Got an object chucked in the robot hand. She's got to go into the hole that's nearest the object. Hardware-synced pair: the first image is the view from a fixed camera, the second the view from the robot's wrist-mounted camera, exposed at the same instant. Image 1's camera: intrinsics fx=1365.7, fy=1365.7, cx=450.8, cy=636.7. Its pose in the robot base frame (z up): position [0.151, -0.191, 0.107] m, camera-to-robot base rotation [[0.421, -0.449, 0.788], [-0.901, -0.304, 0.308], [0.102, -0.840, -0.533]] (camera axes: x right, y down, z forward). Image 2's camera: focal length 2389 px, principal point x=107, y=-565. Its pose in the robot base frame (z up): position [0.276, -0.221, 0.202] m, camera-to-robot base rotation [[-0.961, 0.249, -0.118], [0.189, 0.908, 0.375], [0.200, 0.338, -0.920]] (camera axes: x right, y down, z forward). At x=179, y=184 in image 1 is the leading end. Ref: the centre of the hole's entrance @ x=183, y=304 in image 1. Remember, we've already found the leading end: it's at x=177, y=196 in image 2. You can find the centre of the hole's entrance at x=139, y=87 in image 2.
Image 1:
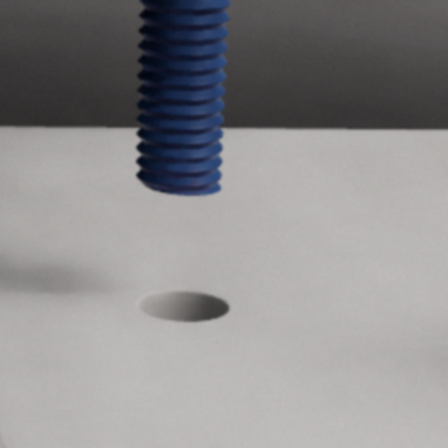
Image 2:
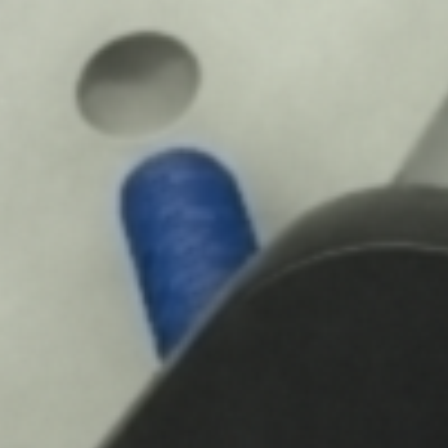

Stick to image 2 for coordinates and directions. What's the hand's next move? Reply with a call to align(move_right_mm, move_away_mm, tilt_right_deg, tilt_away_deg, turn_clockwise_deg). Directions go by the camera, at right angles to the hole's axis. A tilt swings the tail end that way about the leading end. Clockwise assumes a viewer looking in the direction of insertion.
align(0.0, -0.5, 1, 1, 0)
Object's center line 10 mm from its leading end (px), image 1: x=181, y=76
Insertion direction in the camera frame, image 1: [-0.10, 0.84, 0.53]
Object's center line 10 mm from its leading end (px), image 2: x=209, y=293
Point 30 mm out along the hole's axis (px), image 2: x=243, y=376
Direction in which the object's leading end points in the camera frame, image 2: [-0.18, -0.32, 0.93]
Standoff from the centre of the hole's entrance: 12.0 mm
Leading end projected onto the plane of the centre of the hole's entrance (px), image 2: x=140, y=93
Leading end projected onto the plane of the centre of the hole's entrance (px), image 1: x=179, y=303
